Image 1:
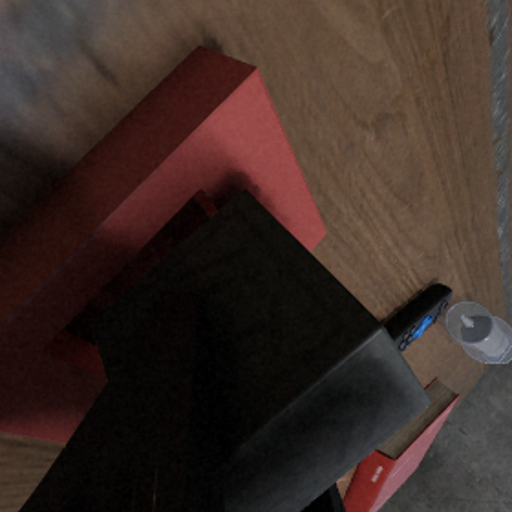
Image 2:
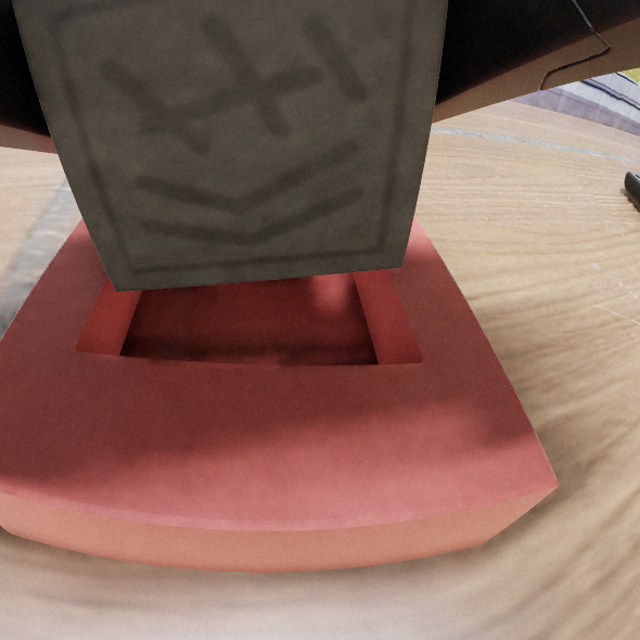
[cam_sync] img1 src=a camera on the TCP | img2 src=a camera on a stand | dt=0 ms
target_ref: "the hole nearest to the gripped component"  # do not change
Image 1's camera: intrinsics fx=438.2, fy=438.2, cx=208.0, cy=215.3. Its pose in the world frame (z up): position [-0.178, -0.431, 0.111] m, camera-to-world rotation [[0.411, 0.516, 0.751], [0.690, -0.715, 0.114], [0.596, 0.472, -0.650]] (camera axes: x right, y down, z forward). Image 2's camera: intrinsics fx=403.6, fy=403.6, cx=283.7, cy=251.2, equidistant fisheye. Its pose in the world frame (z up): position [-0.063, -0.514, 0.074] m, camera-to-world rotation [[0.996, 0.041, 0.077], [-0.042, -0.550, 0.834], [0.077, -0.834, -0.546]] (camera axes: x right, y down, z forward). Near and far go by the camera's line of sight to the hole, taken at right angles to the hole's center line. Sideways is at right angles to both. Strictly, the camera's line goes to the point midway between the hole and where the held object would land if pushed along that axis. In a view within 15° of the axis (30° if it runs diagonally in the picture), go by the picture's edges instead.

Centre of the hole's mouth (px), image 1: [172, 305]
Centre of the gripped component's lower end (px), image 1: [214, 295]
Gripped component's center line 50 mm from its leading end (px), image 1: [309, 444]
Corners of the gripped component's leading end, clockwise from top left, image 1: [88, 322], [244, 186], [313, 275], [191, 378]
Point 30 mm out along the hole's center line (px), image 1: [232, 371]
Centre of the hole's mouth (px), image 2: [252, 253]
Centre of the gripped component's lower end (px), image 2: [252, 190]
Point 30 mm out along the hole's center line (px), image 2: [259, 112]
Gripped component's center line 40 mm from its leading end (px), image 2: [236, 8]
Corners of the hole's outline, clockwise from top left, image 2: [154, 188], [356, 198], [424, 363], [73, 350]
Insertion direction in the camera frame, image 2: [-0.08, 0.83, 0.55]
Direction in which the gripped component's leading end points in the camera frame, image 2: [0.03, 0.73, 0.69]
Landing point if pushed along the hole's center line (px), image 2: [251, 226]
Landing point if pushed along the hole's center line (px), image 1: [196, 278]

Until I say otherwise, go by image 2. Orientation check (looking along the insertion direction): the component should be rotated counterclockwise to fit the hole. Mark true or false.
False

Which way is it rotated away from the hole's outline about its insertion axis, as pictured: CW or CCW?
CCW

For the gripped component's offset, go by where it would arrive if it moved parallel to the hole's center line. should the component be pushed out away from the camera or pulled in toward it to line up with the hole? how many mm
pulled in toward the camera, 11.3 mm

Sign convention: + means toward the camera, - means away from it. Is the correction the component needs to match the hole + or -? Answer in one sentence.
The correction is +.

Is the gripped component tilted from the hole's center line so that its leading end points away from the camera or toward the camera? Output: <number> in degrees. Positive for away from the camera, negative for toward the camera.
10

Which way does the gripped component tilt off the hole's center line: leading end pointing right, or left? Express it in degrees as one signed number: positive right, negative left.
7
